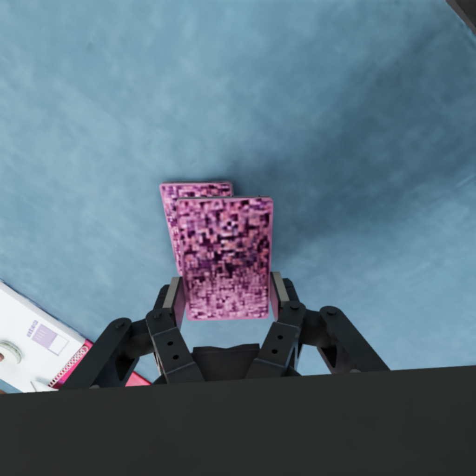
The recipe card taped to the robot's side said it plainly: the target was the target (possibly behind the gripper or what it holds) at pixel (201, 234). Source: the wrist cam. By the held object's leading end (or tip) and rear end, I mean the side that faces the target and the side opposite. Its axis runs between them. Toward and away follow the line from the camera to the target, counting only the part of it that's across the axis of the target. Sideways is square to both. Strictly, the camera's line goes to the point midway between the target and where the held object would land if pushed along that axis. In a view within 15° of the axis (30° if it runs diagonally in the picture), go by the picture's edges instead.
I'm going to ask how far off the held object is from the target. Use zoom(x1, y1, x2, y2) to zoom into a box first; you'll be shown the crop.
zoom(120, 80, 410, 370)
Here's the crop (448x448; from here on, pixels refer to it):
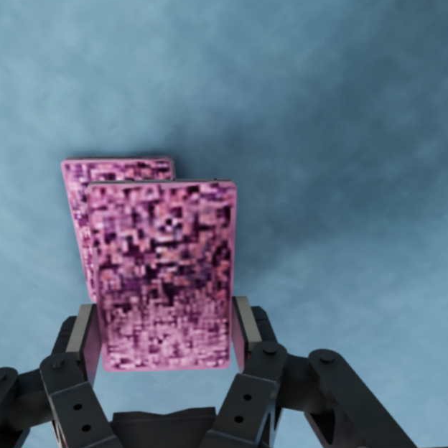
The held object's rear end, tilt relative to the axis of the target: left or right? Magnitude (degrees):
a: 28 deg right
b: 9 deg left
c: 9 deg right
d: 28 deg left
c
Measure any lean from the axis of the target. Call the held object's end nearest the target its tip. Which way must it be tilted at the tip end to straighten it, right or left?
right
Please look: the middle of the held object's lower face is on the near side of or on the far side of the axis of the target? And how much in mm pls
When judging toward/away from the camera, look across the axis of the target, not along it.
22.0 mm to the near side
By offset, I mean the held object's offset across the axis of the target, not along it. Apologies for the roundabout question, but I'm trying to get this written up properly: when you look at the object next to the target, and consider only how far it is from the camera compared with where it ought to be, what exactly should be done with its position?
Move it farther from the camera
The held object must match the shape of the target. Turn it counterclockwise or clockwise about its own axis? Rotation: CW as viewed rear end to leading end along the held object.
counterclockwise
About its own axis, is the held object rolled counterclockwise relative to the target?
no
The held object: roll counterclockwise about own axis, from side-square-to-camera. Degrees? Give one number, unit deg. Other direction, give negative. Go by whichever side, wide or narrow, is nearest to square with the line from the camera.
2
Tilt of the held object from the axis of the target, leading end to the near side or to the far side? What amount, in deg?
13 deg to the far side
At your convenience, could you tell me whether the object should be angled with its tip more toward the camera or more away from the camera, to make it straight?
Toward
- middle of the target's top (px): (126,238)
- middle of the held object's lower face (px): (164,279)
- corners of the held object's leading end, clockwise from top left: (87,180), (235,178), (228,360), (104,364)
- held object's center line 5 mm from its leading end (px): (164,284)
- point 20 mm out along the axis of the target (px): (113,257)
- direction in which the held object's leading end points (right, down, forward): [-0.03, -0.39, 0.92]
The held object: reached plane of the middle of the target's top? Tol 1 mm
no
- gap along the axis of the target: 44.6 mm
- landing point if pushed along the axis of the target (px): (185,232)
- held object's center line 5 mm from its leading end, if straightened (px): (161,285)
